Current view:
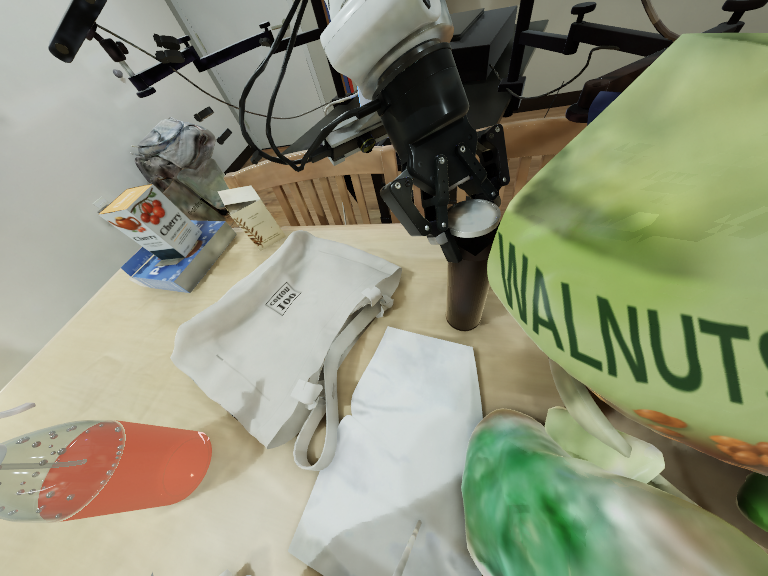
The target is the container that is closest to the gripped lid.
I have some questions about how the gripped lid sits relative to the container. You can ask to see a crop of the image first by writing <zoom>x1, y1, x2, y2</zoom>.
<zoom>410, 180, 520, 290</zoom>
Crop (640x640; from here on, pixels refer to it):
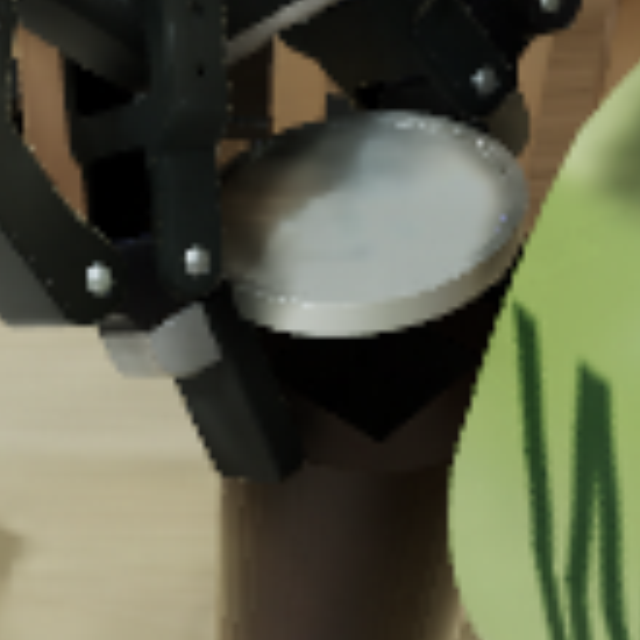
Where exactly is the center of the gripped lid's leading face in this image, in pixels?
[352, 234]
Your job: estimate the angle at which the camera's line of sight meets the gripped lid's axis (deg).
53.9
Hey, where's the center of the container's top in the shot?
[370, 363]
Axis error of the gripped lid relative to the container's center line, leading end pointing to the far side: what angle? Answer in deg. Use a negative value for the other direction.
-4.0
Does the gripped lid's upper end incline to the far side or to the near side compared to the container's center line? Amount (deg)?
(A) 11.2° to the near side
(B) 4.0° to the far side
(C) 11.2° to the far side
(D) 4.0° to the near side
B
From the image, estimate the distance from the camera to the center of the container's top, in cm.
29.2 cm
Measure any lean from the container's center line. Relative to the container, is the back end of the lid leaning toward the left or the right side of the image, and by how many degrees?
Toward the left side, 5.5 degrees
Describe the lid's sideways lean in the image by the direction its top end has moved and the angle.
Left, 5.5°
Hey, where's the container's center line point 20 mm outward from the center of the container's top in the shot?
[382, 282]
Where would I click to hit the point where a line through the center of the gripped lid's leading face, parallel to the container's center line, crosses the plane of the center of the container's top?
[340, 330]
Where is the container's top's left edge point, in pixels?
[221, 354]
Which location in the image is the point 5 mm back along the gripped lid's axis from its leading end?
[352, 211]
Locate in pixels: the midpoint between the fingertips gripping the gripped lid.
[385, 405]
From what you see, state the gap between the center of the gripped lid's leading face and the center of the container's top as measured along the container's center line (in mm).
23
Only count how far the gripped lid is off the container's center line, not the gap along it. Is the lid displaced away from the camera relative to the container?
Yes
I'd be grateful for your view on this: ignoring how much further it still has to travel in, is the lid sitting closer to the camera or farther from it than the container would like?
farther
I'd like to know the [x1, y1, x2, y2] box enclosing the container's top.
[221, 265, 527, 473]
